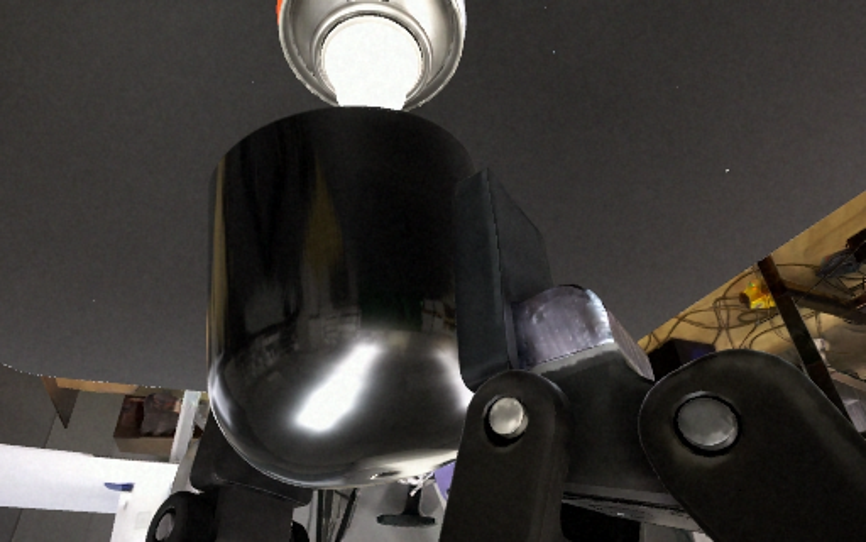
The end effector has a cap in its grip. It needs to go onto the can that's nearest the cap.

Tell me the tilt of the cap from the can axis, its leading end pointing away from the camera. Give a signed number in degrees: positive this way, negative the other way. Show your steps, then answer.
If it were straight, the cap would be seen about 49° from end-on
It's seen about 53° from end-on
Its tail end leans 53 - 49 = 4° away from the camera, so its leading end points towards the camera
=> -4
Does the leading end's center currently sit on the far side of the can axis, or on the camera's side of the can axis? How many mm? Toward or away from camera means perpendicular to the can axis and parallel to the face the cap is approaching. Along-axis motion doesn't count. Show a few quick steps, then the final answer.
Leading end at (348, 204), can at (370, 97)
Gap along the axis ≈ 39.9 mm
Pushed straight on, it lands at (356, 80)
Its miss has a component of 15.6 px towards the camera
Scale that way ≈ 3.39 px/mm
Offset = 15.6 / 3.39 = 4.6 mm
=> 4.6 mm to the camera's side
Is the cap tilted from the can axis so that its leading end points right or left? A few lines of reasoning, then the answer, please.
Leading end at (348, 204)
50 mm back along its center line: (382, 459)
If it were straight, that would be at (333, 458)
The difference has a component of 49.4 px right
At about 6.57 px/mm, that's 49.4 / 6.57 = 7.5 mm
Its tail end leans asin(7.5 / 50) = 9° that way, so its leading end points left
=> left
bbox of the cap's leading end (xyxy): [206, 104, 476, 272]
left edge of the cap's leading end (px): (208, 212)
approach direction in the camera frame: [-0.04, -0.83, 0.56]
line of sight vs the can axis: 38°
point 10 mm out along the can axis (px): (369, 124)
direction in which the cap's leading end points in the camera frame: [-0.18, -0.86, 0.48]
